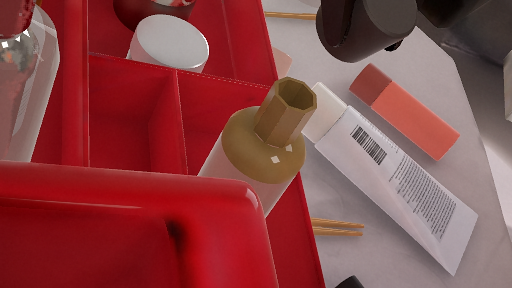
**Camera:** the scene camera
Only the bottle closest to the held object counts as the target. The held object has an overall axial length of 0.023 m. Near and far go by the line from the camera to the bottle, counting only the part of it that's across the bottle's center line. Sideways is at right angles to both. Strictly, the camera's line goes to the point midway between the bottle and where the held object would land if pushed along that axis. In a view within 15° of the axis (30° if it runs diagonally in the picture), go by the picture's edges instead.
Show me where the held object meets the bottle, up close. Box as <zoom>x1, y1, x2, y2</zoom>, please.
<zoom>210, 0, 440, 230</zoom>
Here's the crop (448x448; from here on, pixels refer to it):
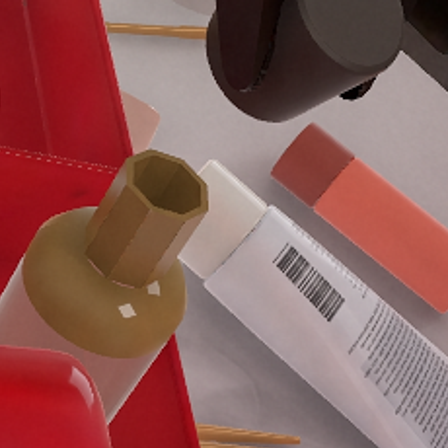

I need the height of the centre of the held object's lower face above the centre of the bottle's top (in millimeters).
36.7 mm

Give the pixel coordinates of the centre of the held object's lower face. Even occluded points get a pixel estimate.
(257, 60)

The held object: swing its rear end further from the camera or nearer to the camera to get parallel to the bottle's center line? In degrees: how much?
Further, 16°

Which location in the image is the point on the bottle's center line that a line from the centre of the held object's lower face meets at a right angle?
(261, 36)

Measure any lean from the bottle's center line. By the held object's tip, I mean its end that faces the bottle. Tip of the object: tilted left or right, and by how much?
Left by 19°

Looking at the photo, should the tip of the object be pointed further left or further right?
It should be pointed further right.

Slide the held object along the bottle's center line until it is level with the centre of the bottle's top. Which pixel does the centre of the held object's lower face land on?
(162, 208)

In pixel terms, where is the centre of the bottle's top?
(167, 184)

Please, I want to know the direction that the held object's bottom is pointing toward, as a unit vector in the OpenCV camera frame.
[-0.52, 0.24, 0.82]

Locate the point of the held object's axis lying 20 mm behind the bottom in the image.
(339, 12)

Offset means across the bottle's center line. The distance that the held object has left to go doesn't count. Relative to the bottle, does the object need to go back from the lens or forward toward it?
Back from the lens, 6.8 mm.

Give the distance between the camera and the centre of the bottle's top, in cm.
27.0 cm
